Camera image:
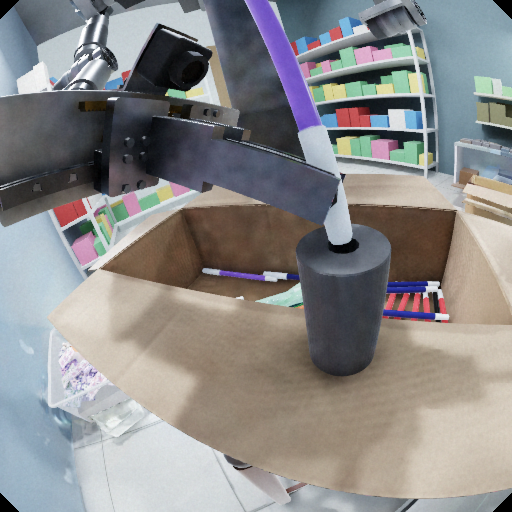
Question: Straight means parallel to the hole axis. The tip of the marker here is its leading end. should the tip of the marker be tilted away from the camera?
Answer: yes
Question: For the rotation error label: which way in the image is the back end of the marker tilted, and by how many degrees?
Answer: Left, 9°
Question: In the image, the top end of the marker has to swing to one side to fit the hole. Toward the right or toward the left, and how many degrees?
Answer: Toward the right, 9°
